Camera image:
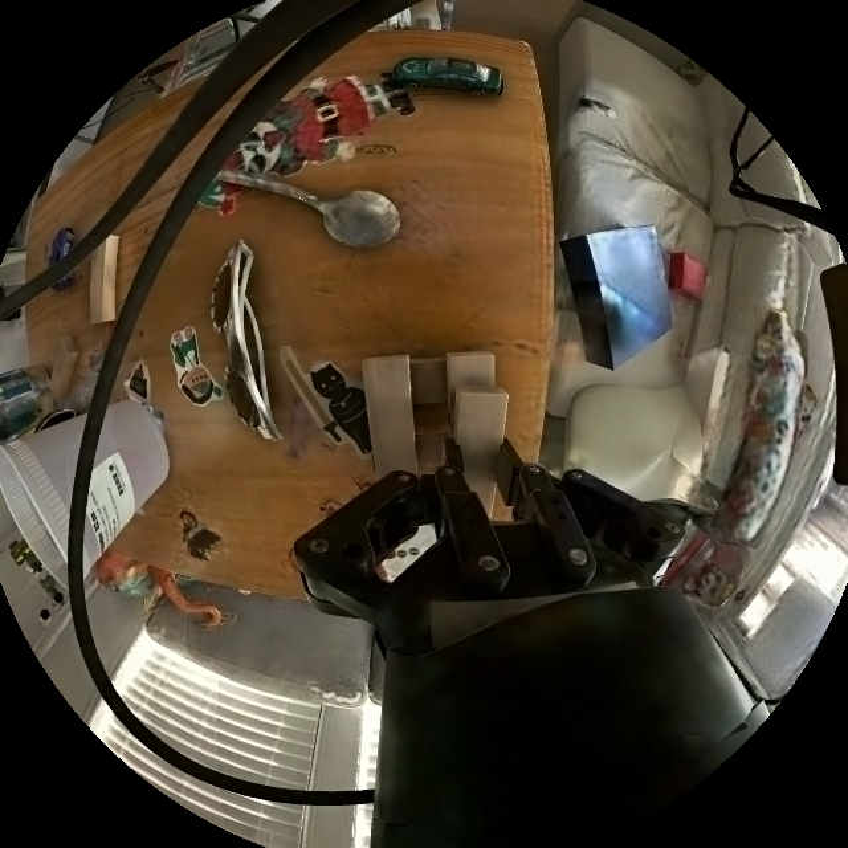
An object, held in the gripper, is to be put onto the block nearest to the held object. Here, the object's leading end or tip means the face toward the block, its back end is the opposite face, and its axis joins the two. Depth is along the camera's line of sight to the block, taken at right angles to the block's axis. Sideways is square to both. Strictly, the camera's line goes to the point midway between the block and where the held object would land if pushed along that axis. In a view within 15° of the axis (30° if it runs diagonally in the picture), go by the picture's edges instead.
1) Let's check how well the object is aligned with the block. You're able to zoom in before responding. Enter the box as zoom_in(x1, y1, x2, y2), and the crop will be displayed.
zoom_in(330, 320, 580, 570)
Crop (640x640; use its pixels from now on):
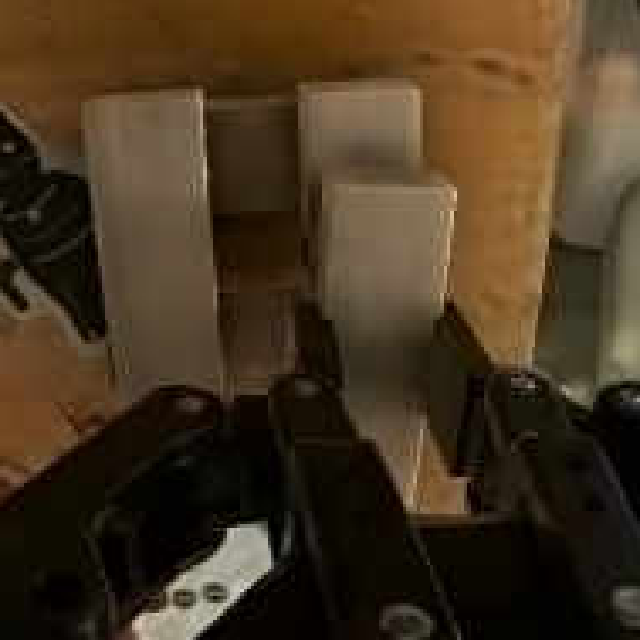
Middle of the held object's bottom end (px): (366, 333)
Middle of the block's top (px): (365, 262)
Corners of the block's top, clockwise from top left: (301, 90), (422, 86), (416, 408), (311, 417)
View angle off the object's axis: 28 degrees
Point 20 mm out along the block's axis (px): (382, 298)
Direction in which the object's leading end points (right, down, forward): [-0.01, -0.36, 0.93]
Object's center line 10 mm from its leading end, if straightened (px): (374, 353)
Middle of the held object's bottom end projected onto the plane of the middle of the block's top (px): (364, 328)
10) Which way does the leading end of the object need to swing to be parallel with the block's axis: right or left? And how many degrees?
1 degree left
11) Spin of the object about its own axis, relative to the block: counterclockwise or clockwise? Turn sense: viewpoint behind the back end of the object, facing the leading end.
Clockwise
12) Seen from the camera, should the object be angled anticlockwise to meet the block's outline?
Yes
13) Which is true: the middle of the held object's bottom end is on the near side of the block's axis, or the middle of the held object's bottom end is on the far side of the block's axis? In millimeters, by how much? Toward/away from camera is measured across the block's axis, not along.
14.6 mm to the far side
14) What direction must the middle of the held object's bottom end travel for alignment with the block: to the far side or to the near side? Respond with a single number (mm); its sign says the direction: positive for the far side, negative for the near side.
-14.6
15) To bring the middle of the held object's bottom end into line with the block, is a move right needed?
Yes
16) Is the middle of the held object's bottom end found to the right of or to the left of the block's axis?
Left
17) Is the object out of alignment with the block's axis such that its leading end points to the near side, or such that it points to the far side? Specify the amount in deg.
0 degrees
